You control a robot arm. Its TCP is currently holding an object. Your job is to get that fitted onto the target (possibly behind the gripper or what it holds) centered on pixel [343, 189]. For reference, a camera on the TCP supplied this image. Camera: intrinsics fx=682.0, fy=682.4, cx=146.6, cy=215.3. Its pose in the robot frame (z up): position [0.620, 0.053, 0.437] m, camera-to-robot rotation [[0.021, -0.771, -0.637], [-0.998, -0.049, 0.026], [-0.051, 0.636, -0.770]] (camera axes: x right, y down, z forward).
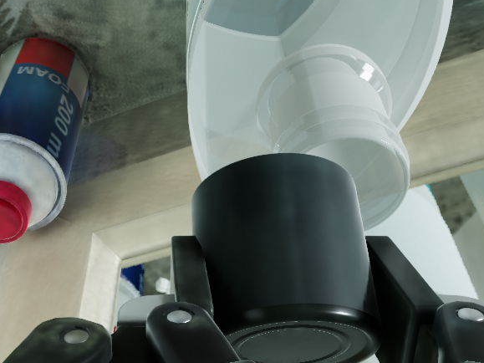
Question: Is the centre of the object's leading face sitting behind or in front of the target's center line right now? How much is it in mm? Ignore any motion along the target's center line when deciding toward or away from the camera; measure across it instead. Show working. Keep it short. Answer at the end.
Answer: Leading end at (271, 199), target at (343, 189)
Gap along the axis ≈ 8.1 mm
Pushed straight on, it lands at (268, 180)
Its miss has a component of 23.7 px toward the viewer
Scale that way ≈ 2.97 px/mm
Offset = 23.7 / 2.97 = 8.0 mm
Final answer: 8.0 mm in front

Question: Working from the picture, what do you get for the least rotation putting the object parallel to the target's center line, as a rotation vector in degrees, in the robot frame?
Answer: [-3, 19, 0]

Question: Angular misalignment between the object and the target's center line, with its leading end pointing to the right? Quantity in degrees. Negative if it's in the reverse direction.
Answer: +3

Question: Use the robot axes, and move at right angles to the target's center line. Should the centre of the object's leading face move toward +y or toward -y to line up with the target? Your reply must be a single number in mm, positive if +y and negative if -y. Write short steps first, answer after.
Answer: Move to the right ≈ 18.3 mm, along [0.32, -0.95, 0.00]
Move away from the viewer ≈ 8.0 mm, along [-0.95, -0.32, 0.00]
y: 18.3 × -0.95 + 8.0 × -0.32 = -19.9 mm
Final answer: -19.9

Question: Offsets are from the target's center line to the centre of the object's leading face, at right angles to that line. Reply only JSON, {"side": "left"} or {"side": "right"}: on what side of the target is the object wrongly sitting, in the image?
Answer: {"side": "left"}

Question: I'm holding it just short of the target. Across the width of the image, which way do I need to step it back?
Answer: To the right.

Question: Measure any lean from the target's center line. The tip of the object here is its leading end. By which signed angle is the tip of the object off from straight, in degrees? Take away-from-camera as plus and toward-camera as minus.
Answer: -19°

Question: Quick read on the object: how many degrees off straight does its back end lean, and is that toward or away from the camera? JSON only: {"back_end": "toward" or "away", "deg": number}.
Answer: {"back_end": "away", "deg": 19}

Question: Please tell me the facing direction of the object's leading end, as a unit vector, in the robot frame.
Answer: [0.32, 0.06, -0.94]

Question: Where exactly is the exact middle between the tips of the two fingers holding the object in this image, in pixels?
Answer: (273, 268)

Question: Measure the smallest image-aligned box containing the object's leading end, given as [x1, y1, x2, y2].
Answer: [190, 151, 355, 239]

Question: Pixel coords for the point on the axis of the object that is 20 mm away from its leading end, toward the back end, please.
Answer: (279, 269)

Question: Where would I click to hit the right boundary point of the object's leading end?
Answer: (355, 185)

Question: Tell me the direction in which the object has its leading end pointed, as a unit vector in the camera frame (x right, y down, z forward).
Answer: [0.00, -0.85, 0.52]
